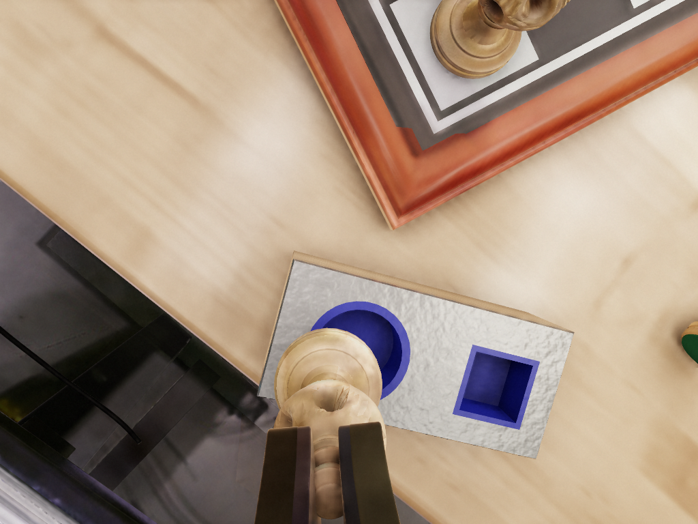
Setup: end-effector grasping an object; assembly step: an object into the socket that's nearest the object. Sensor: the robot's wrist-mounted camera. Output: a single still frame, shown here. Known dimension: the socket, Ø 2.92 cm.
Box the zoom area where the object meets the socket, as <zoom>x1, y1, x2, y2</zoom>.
<zoom>60, 164, 420, 524</zoom>
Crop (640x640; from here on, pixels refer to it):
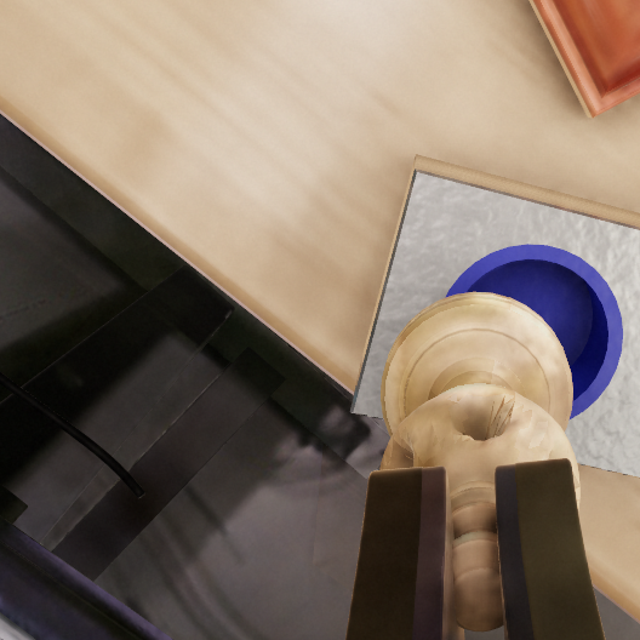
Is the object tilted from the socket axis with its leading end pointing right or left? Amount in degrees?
2° right
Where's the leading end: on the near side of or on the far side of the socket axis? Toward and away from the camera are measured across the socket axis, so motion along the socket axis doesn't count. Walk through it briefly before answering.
Leading end at (477, 382), socket at (529, 338)
Gap along the axis ≈ 27.1 mm
Pushed straight in, it lands at (468, 336)
Its miss has a component of 21.1 px to the near side
Scale that way ≈ 5.33 px/mm
Offset = 21.1 / 5.33 = 4.0 mm
Final answer: near side
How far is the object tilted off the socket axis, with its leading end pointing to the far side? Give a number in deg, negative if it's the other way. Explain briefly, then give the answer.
Leading end at (477, 382)
50 mm back along its center line: (475, 510)
If it were straight, that would be at (507, 538)
The difference has a component of 35.9 px to the near side
At about 9.53 px/mm, that's 35.9 / 9.53 = 3.8 mm
Its tail end leans asin(3.8 / 50) = 4° that way, so its leading end points to the far side
Final answer: 4
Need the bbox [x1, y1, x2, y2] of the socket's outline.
[450, 259, 608, 415]
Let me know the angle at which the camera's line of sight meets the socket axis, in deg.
17
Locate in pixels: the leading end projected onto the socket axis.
(550, 384)
